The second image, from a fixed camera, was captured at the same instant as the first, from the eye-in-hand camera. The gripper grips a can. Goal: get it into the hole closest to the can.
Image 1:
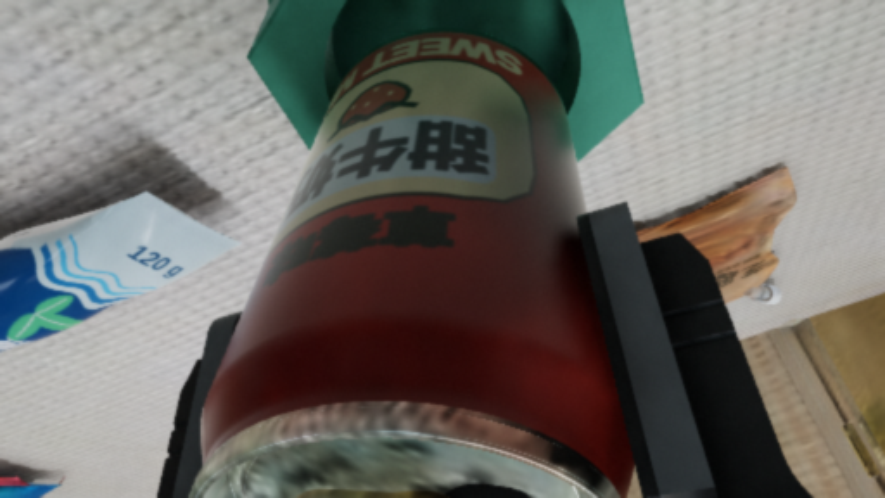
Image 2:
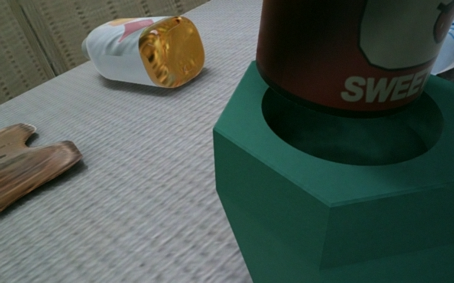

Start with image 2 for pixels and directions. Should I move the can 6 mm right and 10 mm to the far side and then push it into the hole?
No. That move goes the wrong way. Swing the can's back end 6 degrees left, pivoting on its leading end. Move the can 6 mm right and 10 mm to the near side. Then slide it straight in.
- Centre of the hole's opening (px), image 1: (452, 82)
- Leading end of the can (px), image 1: (447, 145)
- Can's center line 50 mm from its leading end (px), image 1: (431, 310)
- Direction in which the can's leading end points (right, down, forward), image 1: [0.06, -0.64, 0.76]
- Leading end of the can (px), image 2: (336, 69)
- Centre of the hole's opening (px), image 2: (349, 107)
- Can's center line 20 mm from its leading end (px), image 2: (352, 10)
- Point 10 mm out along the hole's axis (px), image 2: (354, 79)
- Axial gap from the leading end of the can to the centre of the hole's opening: 7 mm
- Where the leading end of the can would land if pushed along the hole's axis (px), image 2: (334, 88)
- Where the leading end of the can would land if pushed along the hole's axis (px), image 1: (446, 127)

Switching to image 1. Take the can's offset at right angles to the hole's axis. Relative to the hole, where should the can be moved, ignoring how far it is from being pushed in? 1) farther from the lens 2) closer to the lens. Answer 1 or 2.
2
